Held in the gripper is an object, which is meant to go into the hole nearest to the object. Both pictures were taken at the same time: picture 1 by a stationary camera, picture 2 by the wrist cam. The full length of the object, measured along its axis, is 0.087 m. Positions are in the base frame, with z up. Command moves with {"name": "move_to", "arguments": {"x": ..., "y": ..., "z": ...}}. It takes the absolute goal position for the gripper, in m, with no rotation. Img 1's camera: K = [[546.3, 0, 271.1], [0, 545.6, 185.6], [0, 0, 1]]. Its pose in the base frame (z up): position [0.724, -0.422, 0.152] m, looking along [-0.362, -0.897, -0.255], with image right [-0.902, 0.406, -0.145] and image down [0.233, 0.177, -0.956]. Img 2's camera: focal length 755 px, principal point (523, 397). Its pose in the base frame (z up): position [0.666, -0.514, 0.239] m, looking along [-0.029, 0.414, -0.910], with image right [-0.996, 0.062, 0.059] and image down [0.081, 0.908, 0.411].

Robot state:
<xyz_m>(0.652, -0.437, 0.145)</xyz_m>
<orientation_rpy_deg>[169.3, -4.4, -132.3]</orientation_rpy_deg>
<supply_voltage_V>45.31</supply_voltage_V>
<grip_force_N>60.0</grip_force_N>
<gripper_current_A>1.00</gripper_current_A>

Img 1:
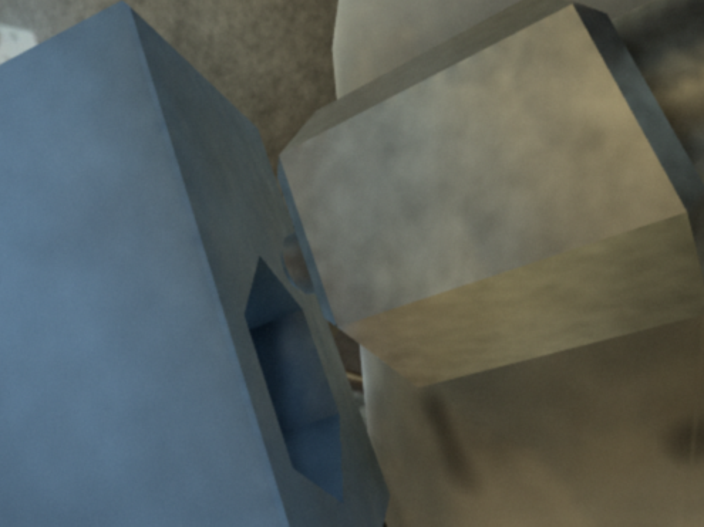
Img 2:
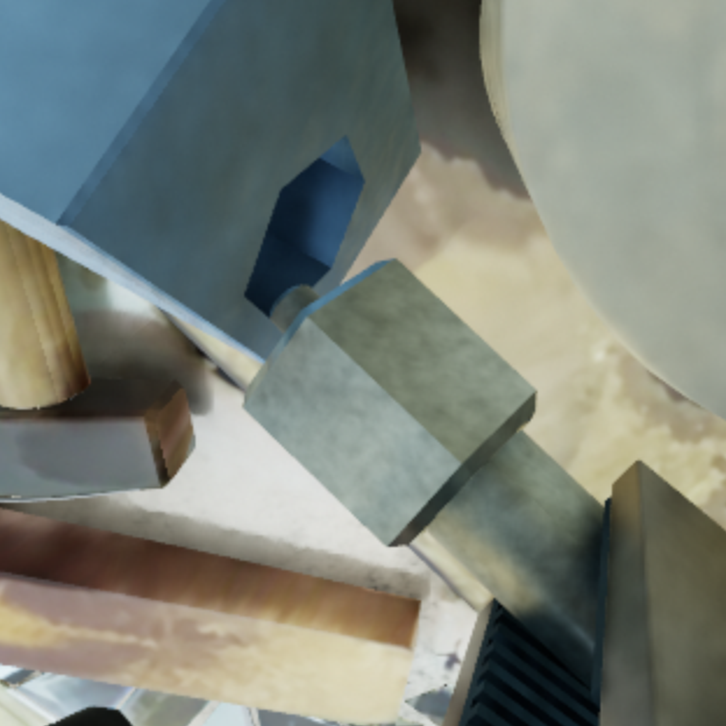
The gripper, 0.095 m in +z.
{"name": "move_to", "arguments": {"x": 0.652, "y": -0.437, "z": 0.240}}
